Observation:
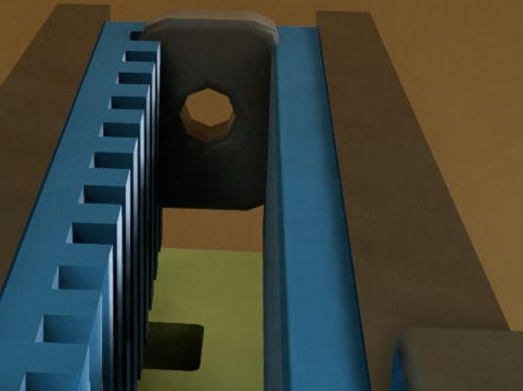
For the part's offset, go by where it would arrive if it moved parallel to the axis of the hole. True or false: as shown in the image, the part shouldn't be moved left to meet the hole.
False

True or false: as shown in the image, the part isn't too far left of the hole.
True

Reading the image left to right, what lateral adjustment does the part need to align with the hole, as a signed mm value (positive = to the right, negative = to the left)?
-5 mm

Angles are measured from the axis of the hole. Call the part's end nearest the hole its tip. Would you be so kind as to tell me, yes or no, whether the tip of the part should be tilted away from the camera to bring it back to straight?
Yes
